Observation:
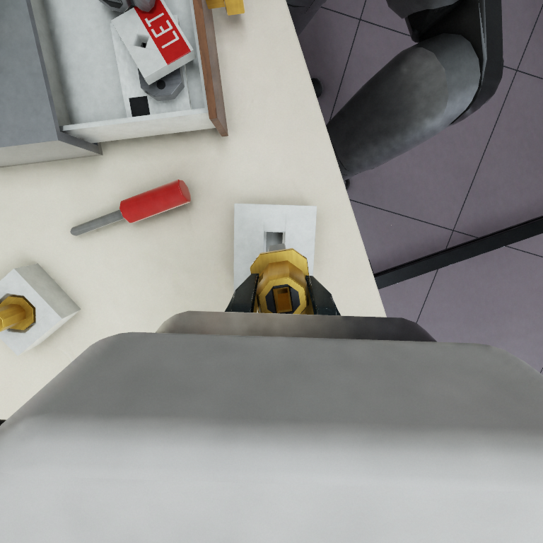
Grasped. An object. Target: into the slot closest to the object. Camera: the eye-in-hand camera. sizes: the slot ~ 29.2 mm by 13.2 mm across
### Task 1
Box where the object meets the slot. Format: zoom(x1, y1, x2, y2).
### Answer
zoom(230, 200, 340, 310)
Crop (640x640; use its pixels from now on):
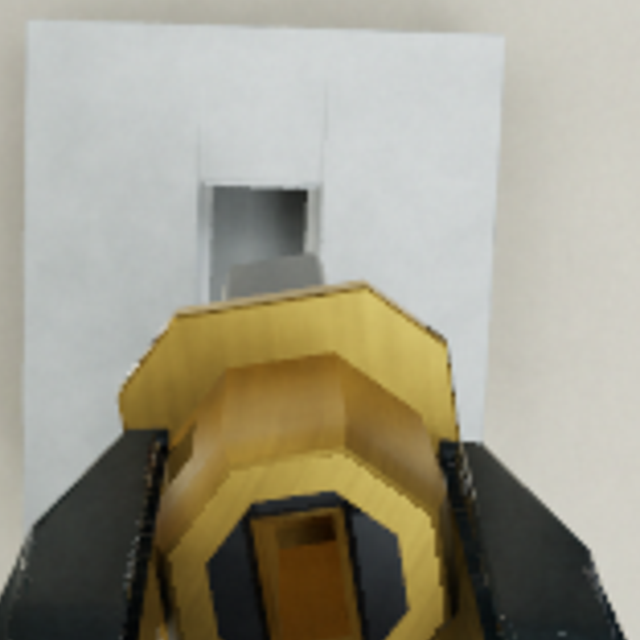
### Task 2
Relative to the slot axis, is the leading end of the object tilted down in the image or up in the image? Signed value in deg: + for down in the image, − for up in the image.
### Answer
-5.2
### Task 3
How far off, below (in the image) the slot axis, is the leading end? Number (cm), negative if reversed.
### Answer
0.32
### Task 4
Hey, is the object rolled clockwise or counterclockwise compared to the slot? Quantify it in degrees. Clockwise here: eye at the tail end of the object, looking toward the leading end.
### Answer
Counterclockwise, 10.6°
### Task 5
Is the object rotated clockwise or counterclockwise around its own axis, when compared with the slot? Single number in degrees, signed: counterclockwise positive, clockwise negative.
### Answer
10.6
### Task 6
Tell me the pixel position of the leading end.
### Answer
(291,380)
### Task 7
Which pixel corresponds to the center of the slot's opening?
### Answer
(256,309)
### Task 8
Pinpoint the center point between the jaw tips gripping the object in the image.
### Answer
(303,450)
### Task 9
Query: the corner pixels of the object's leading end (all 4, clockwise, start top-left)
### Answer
(223,264), (320,249), (357,492), (262,506)
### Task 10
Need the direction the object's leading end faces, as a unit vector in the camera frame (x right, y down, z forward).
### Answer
[0.01, -0.28, 0.96]
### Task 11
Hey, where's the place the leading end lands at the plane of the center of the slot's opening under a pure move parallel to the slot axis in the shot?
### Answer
(286,336)
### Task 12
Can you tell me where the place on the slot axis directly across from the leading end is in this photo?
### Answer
(256,349)
